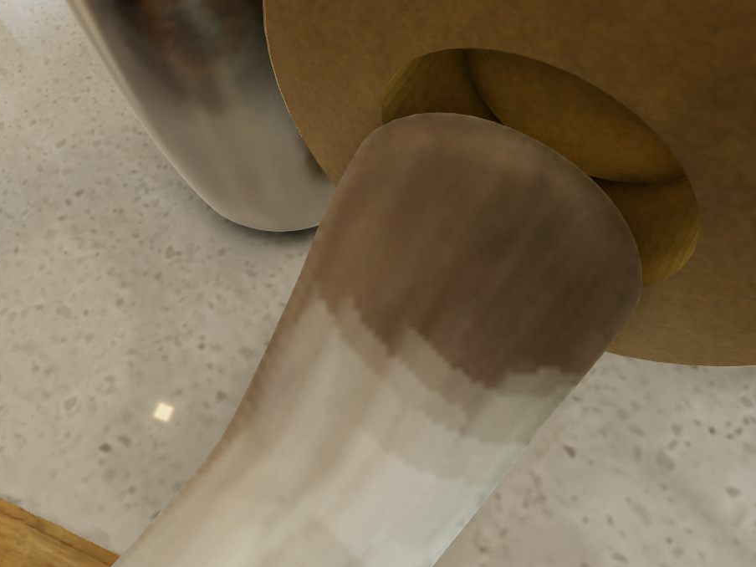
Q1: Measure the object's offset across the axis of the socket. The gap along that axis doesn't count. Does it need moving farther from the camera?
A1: No.

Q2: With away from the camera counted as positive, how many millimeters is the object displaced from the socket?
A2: 1.8 mm

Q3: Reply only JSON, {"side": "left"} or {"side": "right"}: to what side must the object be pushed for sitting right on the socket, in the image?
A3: {"side": "right"}

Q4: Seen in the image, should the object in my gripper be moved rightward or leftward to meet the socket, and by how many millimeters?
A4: Rightward, 0.7 mm
